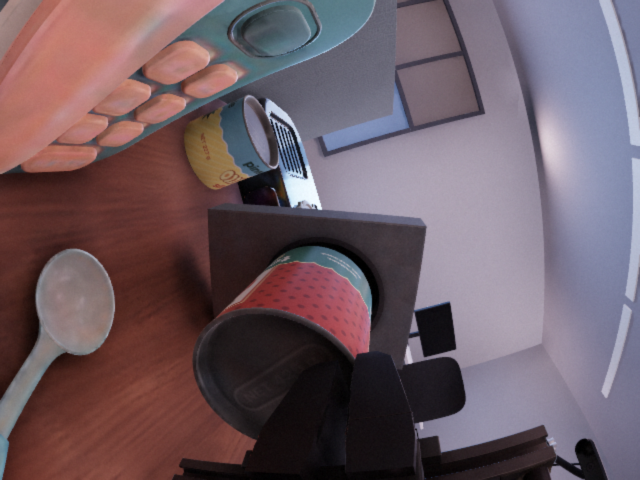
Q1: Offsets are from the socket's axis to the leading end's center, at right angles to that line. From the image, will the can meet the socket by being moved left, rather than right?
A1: No
